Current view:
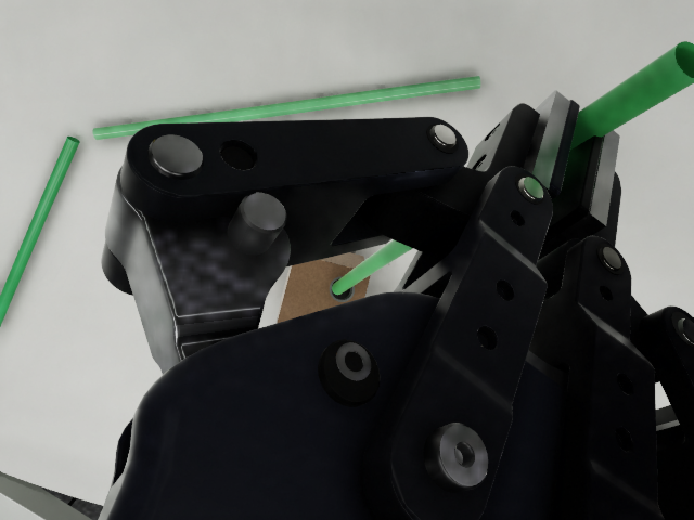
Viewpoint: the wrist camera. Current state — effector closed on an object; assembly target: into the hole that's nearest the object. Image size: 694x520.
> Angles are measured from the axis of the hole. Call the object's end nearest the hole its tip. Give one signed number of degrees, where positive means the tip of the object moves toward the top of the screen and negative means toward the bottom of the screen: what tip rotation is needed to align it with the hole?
12.0

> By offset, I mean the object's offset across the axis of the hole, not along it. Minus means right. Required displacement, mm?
-3 mm

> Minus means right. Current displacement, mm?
3 mm

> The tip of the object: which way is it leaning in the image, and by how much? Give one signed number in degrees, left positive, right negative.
9.9°

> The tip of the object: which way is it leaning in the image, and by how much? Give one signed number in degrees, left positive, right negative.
9.9°
